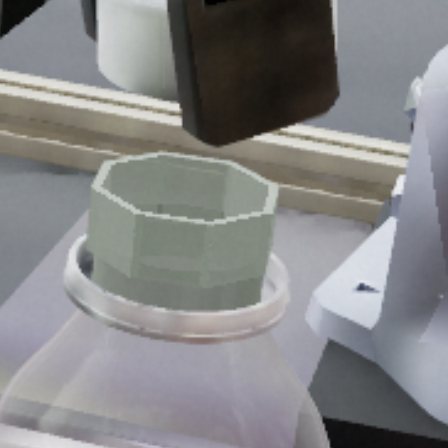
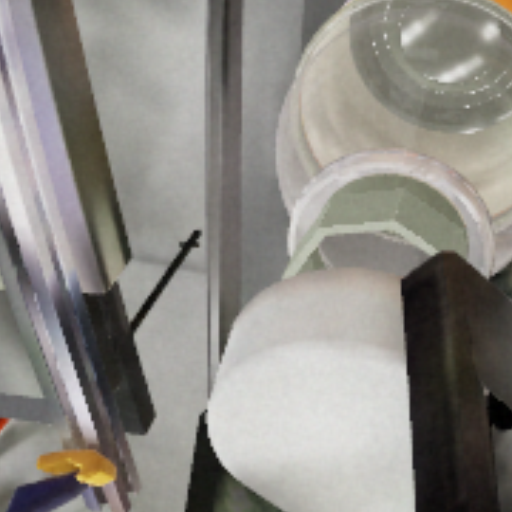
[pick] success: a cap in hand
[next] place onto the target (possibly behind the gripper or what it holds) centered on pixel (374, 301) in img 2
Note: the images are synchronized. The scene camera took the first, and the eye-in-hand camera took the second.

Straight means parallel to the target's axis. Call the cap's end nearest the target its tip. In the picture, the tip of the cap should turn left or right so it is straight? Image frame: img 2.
right

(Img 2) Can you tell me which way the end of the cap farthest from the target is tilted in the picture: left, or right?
Right

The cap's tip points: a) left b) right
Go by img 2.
a

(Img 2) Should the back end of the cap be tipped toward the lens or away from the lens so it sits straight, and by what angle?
Toward the lens, 4°

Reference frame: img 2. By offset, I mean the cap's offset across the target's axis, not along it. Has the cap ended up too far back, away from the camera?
No

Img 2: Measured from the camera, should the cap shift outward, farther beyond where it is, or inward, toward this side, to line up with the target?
Outward

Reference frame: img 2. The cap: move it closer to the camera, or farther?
Farther
